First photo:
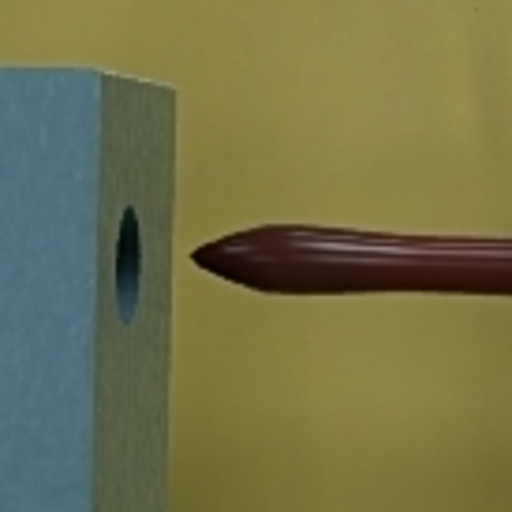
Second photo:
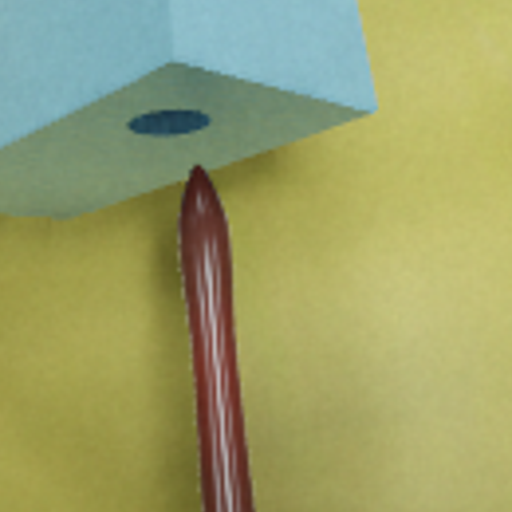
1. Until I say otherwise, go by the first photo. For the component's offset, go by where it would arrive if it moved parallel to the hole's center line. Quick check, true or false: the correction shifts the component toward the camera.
True

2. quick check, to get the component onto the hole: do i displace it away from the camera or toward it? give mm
toward the camera, 3.1 mm

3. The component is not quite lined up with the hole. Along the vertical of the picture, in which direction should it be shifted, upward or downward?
Downward

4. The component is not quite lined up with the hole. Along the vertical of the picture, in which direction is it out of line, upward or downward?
Upward
